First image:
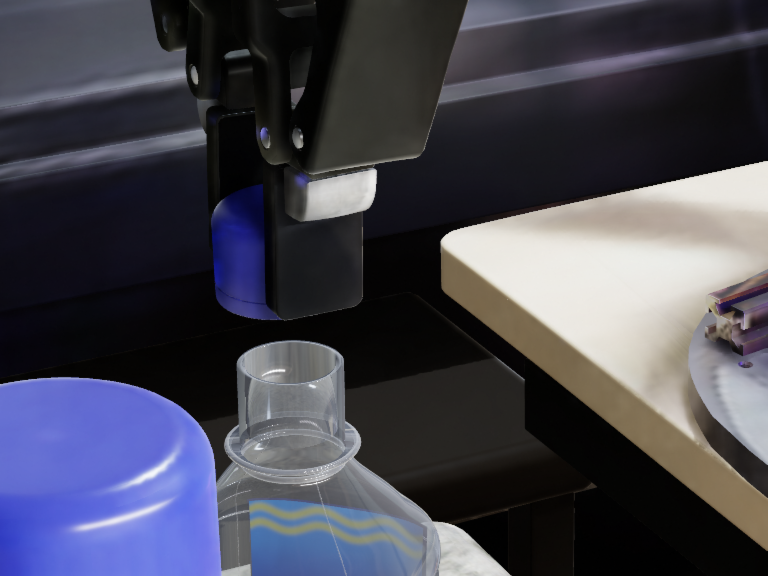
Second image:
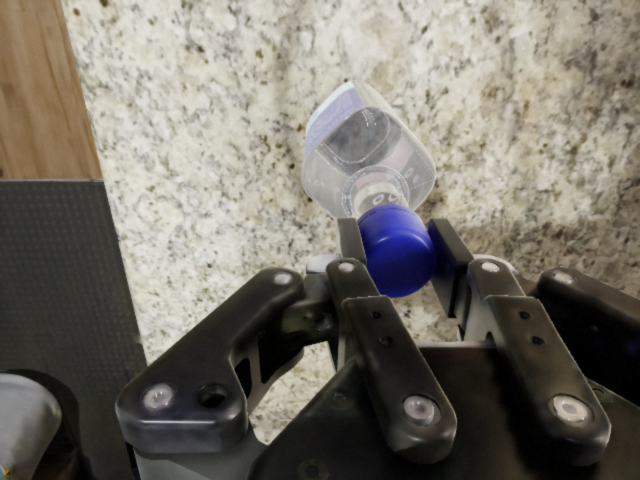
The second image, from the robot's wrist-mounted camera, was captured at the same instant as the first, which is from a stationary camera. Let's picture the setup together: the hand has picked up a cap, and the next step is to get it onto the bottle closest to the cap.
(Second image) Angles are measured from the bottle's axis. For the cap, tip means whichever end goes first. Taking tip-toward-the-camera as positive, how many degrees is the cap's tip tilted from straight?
3 degrees

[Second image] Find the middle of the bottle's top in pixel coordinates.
(381, 215)

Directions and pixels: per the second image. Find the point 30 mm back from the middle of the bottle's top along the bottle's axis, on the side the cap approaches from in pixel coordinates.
(391, 247)

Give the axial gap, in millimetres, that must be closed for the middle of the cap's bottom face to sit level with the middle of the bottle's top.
18.9 mm

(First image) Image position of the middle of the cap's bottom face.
(281, 291)

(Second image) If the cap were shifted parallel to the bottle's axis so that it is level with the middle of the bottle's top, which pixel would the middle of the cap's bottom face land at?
(381, 219)

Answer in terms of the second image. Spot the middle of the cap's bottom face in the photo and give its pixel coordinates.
(387, 238)

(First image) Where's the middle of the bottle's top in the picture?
(290, 363)

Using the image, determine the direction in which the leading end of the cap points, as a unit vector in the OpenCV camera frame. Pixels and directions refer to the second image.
[-0.01, -0.49, 0.87]

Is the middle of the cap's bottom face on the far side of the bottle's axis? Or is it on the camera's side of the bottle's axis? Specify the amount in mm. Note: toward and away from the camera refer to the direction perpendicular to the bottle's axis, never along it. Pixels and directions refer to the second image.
1.7 mm to the far side

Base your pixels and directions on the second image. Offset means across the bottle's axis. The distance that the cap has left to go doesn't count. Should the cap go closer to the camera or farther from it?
Closer

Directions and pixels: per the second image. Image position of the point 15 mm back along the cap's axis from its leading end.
(393, 258)

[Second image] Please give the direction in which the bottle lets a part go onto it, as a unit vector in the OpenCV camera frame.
[0.00, -0.45, 0.89]

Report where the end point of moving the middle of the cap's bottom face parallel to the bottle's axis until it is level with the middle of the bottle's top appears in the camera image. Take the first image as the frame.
(283, 364)

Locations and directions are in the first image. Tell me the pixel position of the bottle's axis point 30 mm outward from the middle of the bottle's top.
(286, 245)

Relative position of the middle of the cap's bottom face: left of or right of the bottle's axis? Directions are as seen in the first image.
left

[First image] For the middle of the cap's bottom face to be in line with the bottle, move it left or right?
right
